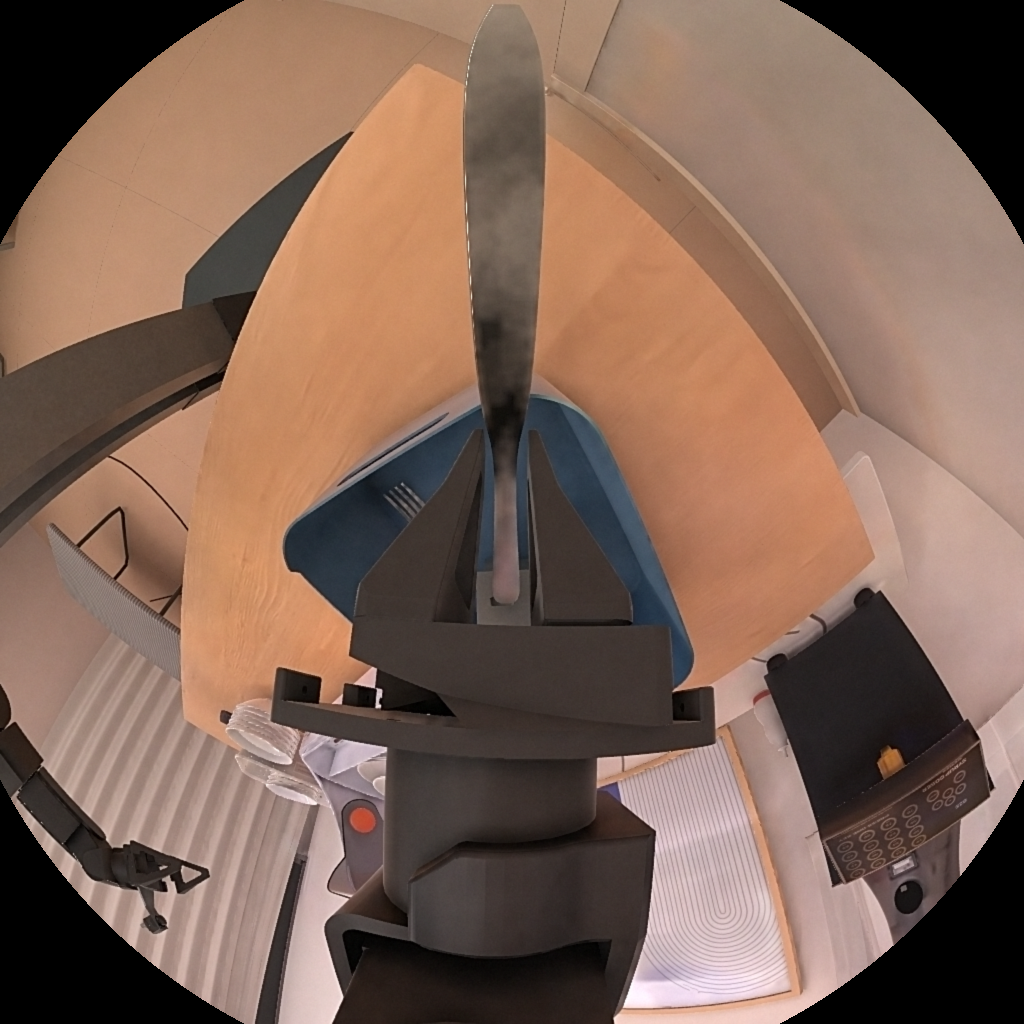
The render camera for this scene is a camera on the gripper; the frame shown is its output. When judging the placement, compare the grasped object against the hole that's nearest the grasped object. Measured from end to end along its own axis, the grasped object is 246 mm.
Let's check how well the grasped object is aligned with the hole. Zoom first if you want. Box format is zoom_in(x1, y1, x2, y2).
zoom_in(450, 520, 560, 630)
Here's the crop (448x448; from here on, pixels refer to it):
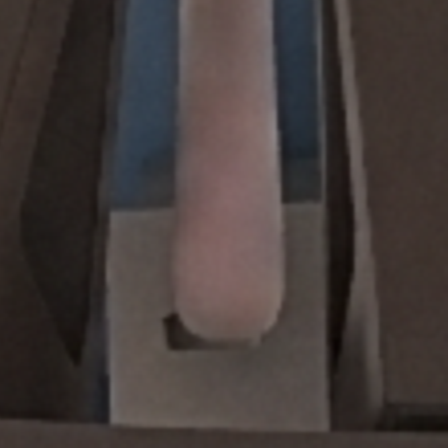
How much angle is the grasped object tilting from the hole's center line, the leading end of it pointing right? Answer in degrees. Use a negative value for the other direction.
-1.2
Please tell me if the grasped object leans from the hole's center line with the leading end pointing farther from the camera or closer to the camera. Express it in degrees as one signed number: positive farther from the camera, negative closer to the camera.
-9.5
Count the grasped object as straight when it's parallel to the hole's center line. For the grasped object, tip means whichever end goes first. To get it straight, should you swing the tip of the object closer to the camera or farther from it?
farther
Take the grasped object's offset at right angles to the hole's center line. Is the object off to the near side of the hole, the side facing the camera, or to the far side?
near
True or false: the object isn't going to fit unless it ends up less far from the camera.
False
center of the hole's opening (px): (213, 330)
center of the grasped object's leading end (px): (229, 331)
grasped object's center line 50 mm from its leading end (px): (227, 138)
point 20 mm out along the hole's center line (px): (209, 289)
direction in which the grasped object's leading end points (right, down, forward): [-0.01, 0.63, 0.78]
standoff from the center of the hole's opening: 17 mm
